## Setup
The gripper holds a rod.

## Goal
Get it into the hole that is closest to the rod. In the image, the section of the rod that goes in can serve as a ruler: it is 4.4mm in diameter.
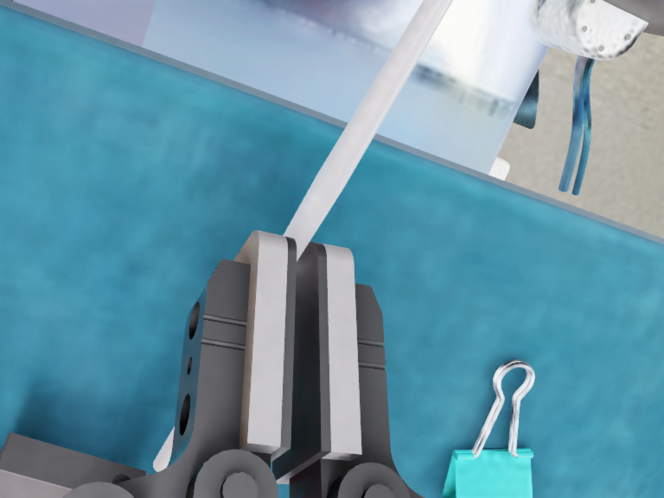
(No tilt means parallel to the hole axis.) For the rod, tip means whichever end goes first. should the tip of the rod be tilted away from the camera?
no

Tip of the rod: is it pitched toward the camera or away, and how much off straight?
Away, 12°

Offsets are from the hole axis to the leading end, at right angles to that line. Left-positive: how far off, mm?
-7.0 mm

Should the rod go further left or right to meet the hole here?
left
